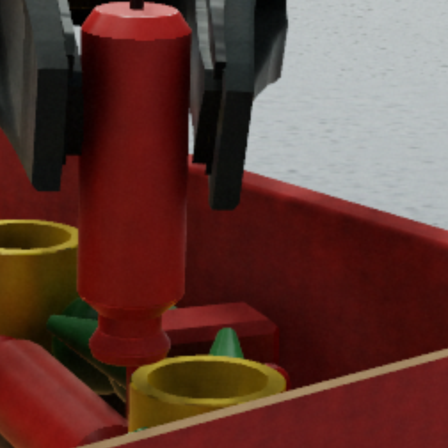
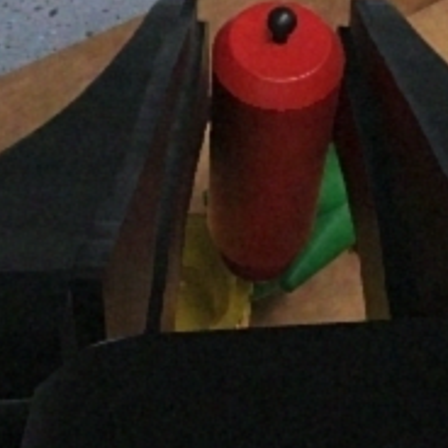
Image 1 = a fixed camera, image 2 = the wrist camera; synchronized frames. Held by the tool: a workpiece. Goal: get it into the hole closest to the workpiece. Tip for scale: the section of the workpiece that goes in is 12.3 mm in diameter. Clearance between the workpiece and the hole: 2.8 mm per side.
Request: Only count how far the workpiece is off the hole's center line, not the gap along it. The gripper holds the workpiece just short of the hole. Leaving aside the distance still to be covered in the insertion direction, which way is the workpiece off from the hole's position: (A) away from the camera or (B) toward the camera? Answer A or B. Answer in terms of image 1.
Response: B

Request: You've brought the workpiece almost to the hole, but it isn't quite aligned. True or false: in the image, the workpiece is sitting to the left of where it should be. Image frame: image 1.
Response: True

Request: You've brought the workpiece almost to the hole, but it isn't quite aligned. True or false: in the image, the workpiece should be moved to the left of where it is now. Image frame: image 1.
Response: False

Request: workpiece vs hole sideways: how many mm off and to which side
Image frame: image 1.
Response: 12.0 mm, left
